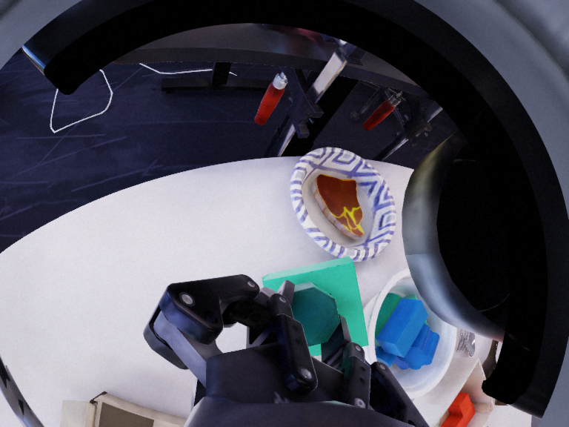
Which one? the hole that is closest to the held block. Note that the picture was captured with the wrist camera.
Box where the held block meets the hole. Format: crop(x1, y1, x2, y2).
crop(260, 240, 380, 360)
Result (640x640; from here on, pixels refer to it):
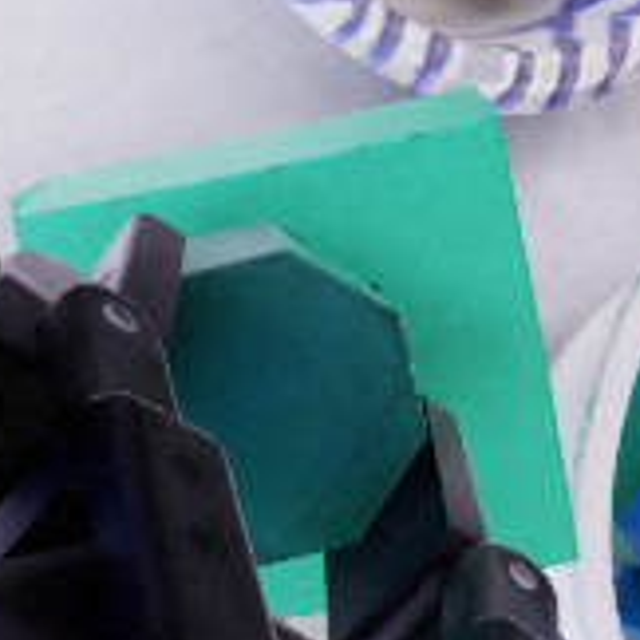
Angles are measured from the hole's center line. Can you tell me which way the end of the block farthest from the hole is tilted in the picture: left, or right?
Right
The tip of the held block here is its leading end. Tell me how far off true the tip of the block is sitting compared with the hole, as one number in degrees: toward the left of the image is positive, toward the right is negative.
5.6°
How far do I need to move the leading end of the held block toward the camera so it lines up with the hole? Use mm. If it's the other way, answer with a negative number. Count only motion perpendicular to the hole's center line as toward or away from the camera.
-2.7
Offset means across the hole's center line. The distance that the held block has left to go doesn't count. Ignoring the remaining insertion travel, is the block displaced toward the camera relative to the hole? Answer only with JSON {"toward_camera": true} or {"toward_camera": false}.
{"toward_camera": true}
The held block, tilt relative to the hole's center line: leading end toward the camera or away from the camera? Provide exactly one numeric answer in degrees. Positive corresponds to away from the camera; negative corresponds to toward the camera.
8.2
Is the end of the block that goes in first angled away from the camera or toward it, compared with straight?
away
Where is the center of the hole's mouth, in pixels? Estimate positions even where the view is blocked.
(257, 364)
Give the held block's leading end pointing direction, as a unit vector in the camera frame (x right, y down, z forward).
[0.02, 0.16, 0.99]
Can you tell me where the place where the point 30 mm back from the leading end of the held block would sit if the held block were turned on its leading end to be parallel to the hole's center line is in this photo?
(226, 428)
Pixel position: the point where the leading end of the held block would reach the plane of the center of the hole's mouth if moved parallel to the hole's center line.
(244, 345)
